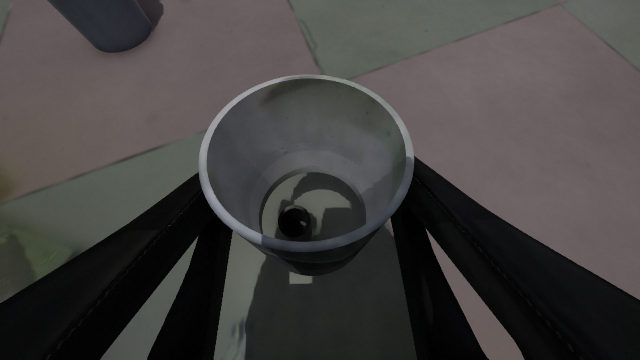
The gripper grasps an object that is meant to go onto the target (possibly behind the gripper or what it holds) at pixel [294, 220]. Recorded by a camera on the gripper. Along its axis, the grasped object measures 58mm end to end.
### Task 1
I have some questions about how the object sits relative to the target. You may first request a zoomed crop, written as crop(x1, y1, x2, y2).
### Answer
crop(240, 120, 410, 290)
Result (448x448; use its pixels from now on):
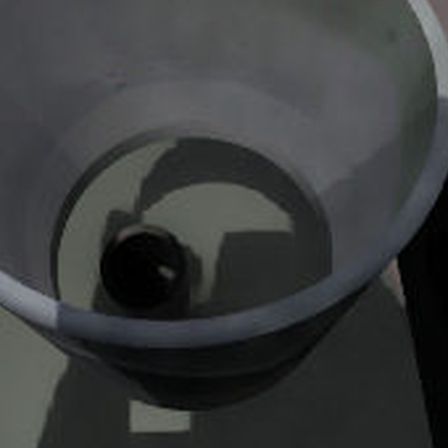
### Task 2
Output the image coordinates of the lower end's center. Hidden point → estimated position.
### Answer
[192, 253]
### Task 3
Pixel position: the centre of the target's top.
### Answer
[142, 264]
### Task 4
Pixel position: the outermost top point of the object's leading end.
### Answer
[194, 129]
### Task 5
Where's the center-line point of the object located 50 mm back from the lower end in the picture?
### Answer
[180, 105]
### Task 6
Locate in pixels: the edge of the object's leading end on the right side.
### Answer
[337, 253]
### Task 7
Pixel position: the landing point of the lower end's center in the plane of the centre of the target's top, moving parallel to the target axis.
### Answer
[194, 268]
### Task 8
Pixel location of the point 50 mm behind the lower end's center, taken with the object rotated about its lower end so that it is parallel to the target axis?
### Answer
[182, 149]
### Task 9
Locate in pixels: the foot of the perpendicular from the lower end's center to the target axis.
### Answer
[135, 250]
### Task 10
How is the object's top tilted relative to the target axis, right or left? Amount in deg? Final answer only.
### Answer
0°
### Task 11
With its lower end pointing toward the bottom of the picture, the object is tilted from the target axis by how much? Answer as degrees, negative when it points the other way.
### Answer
6
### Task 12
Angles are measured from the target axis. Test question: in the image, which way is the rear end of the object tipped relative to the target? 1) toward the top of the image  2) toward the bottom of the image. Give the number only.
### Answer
1
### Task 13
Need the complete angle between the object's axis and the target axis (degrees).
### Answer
6°
